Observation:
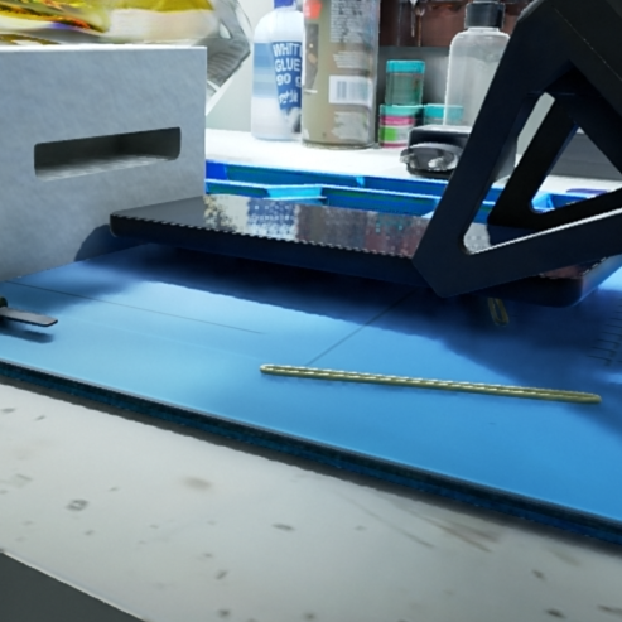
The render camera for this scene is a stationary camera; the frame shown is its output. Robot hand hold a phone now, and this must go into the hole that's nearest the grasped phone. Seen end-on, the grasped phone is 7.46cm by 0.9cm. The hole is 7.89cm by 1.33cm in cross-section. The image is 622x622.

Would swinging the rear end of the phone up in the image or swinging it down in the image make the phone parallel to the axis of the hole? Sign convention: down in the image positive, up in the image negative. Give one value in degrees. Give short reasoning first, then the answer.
Leading end at (161, 212)
50 mm back along its center line: (269, 226)
If it were straight, that would be at (265, 229)
The difference has a component of 3.3 px up in the image
At about 2.74 px/mm, that's 3.3 / 2.74 = 1.2 mm
Its rear end leans asin(1.2 / 50) = 1° that way, so its leading end points down in the image
So: 1
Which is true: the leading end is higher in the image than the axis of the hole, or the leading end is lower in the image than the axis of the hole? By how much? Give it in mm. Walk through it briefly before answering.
Leading end at (161, 212), hole at (114, 152)
Gap along the axis ≈ 2.6 mm
Pushed straight in, it lands at (156, 211)
Its miss has a component of 52.2 px down in the image
Scale that way ≈ 2.6 px/mm
Offset = 52.2 / 2.6 = 20.1 mm
So: 20.1 mm lower
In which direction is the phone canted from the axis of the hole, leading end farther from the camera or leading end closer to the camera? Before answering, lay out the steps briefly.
If it were straight, the phone would be seen about 50° from end-on
It's seen about 53° from end-on
Its rear end leans 53 - 50 = 3° farther from the camera, so its leading end points closer to the camera
So: closer
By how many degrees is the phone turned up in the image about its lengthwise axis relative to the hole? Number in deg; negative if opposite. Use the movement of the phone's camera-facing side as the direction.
2
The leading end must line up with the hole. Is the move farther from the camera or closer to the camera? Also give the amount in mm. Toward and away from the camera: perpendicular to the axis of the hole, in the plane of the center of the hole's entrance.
29.3 mm closer
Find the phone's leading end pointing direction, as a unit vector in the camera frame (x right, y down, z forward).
[-0.81, -0.14, 0.57]
